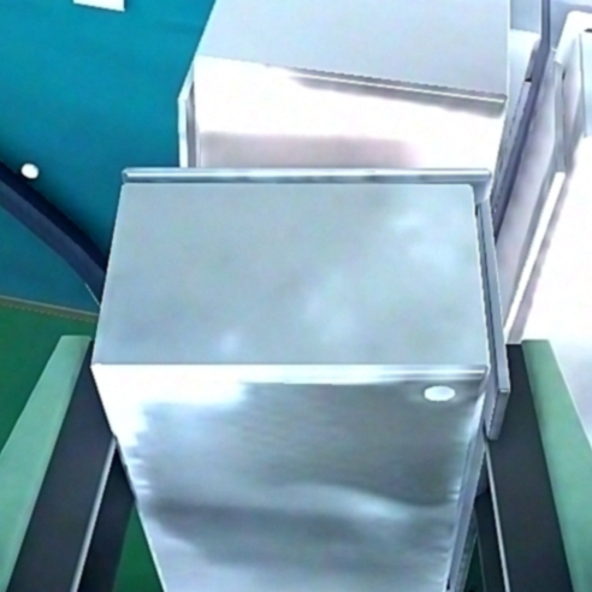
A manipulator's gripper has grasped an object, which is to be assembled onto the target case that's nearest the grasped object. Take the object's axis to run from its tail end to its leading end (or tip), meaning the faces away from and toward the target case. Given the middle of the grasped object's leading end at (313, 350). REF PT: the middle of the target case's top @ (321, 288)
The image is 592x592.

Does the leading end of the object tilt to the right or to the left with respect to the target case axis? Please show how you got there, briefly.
Leading end at (313, 350)
30 mm back along its center line: (309, 521)
If it were straight, that would be at (282, 505)
The difference has a component of 29.9 px to the right
At about 6.31 px/mm, that's 29.9 / 6.31 = 4.7 mm
Its tail end leans asin(4.7 / 30) = 9° that way, so its leading end points to the left
Answer: left

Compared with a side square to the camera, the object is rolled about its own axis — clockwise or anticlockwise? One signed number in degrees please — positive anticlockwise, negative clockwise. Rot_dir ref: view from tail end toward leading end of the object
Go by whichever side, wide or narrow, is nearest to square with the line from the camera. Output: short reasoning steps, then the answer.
Across its leading end, its midline runs from (162, 350) to (463, 350)
Square to the camera, that would run from (162, 347) to (463, 352)
So it's rolled about 2° anticlockwise
Answer: +2

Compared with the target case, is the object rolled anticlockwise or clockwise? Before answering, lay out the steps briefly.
Across its leading end, its midline runs from (162, 350) to (463, 350)
Matched to the target case, that would run from (162, 346) to (463, 353)
So it's rolled about 2° anticlockwise
Answer: anticlockwise

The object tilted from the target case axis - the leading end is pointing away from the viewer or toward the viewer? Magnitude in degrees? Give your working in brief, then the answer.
If it were straight, the object would be seen about 53° from end-on
It's seen about 61° from end-on
Its tail end leans 61 - 53 = 8° away from the viewer, so its leading end points toward the viewer
Answer: toward, 8°

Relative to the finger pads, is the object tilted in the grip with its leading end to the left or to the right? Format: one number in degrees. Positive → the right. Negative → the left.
0

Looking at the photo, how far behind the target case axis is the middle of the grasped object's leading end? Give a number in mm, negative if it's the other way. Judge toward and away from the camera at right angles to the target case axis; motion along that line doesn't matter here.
+2.5
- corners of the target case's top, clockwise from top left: (170, 59), (504, 104), (437, 463), (188, 423)
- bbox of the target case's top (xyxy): [170, 59, 504, 463]
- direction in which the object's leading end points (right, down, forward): [0.00, -0.72, 0.70]
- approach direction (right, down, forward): [0.14, -0.60, 0.79]
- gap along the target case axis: 12.0 mm
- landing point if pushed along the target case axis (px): (323, 298)
